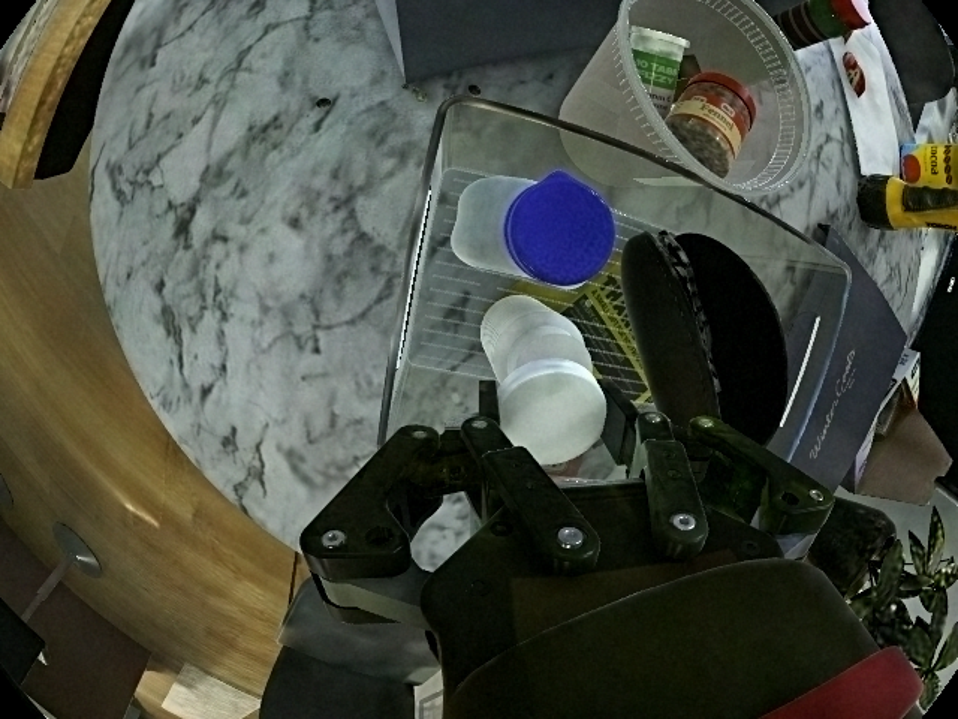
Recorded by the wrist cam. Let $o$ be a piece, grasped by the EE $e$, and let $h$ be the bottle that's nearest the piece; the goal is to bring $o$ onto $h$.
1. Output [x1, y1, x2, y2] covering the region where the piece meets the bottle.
[410, 300, 610, 500]
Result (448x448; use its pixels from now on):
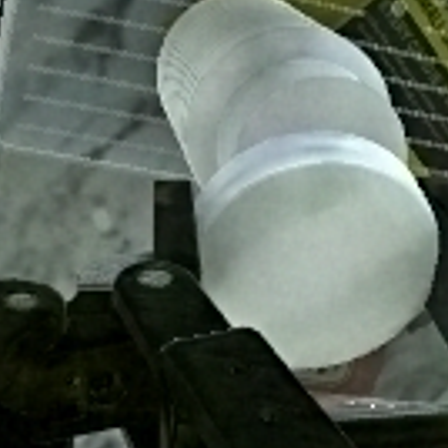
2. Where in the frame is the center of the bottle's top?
[321, 165]
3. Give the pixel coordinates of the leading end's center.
[306, 239]
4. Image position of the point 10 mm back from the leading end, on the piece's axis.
[315, 270]
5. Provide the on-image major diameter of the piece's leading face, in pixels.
245 px
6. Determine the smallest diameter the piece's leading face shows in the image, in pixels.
199 px
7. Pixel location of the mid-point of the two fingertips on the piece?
[300, 221]
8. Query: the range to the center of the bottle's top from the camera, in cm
19.4 cm
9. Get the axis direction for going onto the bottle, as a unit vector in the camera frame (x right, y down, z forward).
[-0.11, -0.30, 0.95]
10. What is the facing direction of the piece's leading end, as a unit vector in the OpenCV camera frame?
[-0.01, -0.45, 0.89]
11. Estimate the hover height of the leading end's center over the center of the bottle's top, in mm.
28 mm
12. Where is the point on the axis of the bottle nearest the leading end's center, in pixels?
[363, 215]
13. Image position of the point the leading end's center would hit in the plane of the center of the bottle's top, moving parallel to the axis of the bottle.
[271, 186]
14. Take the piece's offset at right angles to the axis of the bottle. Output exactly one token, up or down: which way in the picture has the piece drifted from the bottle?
down
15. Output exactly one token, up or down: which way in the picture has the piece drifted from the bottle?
down
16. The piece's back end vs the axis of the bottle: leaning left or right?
Left
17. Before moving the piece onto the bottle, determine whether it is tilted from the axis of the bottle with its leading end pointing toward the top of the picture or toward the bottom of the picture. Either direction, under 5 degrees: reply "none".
Up
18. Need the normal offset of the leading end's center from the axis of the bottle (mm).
12 mm
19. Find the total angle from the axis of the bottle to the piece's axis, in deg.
11 degrees
